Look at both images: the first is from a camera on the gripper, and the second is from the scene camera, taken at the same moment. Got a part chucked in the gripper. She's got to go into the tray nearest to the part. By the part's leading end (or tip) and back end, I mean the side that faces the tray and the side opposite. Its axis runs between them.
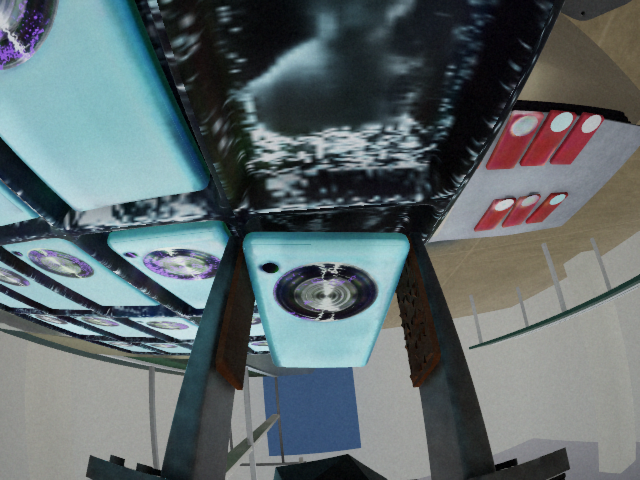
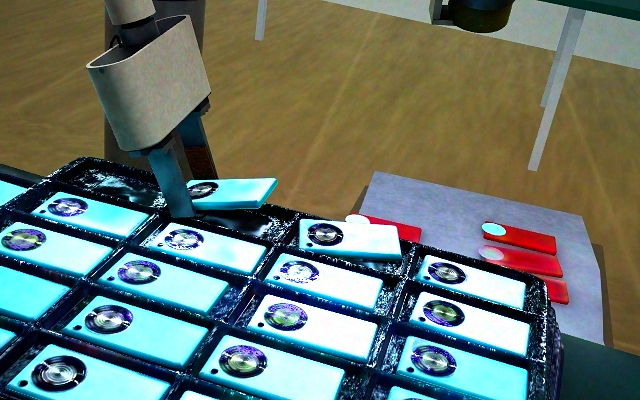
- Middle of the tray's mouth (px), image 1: (335,277)
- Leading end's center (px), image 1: (322,314)
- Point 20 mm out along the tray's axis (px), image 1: (340,315)
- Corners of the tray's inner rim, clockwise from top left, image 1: (240,218), (443,204), (378,302), (280,311)
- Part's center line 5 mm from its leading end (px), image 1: (322,323)
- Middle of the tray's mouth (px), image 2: (232,211)
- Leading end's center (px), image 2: (223,196)
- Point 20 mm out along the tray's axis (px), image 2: (233,194)
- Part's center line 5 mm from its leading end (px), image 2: (222,192)
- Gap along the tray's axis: 20.1 mm
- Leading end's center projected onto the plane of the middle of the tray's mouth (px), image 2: (222,213)
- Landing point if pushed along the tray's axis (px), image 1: (318,273)
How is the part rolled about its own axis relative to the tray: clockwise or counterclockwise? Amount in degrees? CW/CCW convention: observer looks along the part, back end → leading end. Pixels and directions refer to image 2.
Clockwise, 1 degree
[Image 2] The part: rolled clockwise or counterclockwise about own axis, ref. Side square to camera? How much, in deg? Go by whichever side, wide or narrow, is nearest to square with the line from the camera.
Clockwise, 32 degrees
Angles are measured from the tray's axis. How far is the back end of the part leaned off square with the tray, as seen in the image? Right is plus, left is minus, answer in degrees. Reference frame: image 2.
-18°
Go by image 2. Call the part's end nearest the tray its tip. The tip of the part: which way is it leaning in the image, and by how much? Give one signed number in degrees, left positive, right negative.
-18°
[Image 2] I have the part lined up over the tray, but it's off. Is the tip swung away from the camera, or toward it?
Toward the camera.
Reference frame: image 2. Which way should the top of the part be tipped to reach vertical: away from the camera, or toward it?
toward
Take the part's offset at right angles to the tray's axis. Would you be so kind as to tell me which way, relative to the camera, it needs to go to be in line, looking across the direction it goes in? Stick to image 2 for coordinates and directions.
Away from the camera
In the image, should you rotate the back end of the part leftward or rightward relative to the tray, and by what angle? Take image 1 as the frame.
Rightward, 3°
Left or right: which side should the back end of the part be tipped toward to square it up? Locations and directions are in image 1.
Right
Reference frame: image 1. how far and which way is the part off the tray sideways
7.9 mm left
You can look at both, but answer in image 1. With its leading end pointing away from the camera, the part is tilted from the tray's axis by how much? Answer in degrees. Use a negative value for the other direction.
18
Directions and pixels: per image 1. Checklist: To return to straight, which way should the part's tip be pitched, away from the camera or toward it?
The tip should be pitched 18° toward the camera.
